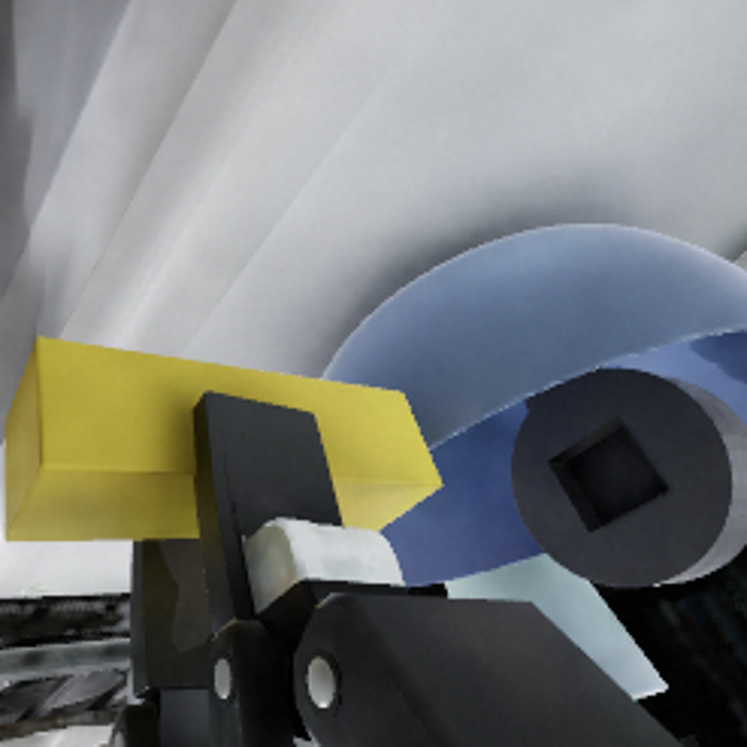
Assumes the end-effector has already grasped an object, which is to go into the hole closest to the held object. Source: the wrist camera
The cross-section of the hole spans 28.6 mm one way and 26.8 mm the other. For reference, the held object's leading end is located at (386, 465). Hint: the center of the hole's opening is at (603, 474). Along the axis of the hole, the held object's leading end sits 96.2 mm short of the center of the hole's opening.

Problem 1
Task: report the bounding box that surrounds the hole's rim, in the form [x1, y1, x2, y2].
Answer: [547, 414, 670, 533]

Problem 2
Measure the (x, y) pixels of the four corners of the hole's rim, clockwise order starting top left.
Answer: (547, 461), (617, 414), (670, 490), (589, 533)

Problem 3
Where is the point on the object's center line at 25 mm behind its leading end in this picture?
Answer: (297, 459)

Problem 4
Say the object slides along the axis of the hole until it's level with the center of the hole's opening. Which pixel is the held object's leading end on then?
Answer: (615, 475)

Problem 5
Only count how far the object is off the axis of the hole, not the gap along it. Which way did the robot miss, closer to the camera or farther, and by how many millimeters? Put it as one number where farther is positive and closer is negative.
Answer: -4 mm

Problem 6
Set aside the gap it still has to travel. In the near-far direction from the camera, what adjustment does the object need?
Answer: Move it farther from the camera.

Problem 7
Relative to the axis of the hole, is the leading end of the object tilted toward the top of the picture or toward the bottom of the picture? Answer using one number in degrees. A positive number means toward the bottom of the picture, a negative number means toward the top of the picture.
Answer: 1

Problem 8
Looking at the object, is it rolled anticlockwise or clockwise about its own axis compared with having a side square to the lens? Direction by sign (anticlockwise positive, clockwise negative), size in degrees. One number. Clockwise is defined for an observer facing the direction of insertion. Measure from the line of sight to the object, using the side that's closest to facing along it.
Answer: 32

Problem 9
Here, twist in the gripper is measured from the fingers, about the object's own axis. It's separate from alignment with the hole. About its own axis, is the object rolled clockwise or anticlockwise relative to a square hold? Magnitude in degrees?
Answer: 2° clockwise
